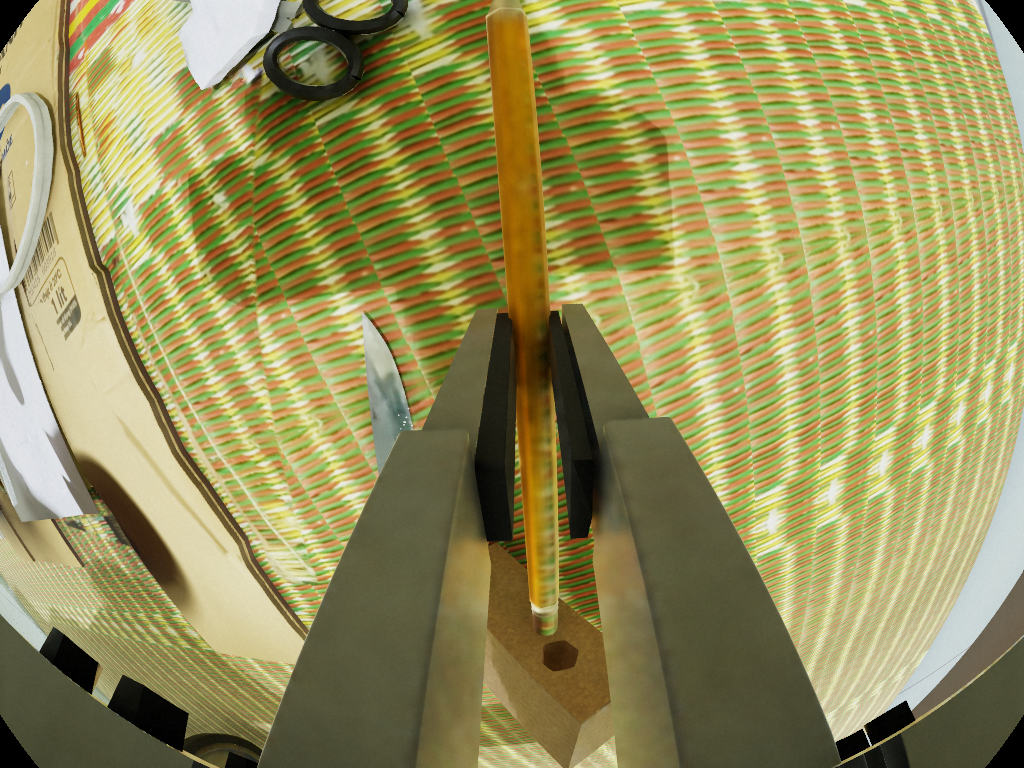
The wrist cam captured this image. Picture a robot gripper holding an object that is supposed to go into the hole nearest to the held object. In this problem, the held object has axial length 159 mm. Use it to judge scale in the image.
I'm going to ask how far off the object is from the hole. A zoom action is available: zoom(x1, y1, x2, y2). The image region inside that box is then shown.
zoom(450, 550, 640, 740)
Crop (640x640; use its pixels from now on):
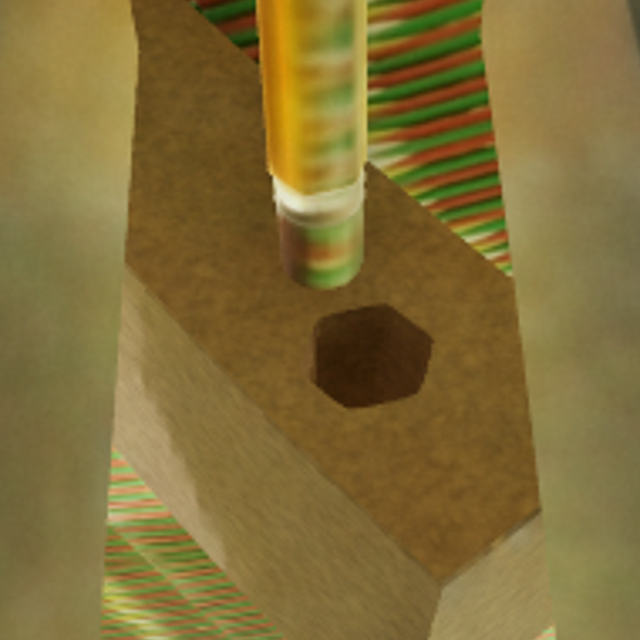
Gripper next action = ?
Swing the object's tail end 3.4° right, pivoting on its leading end. Shift the object 5 mm right and 6 mm away from the camera. Then push it straight in.
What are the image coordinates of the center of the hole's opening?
(367, 355)
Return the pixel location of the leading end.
(322, 265)
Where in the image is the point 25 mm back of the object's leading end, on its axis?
(314, 65)
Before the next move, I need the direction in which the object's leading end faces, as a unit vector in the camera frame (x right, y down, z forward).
[0.07, 0.94, 0.32]
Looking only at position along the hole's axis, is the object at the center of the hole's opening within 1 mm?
No
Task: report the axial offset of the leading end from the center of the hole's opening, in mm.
23 mm
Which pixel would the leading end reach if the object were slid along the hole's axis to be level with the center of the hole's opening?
(313, 400)
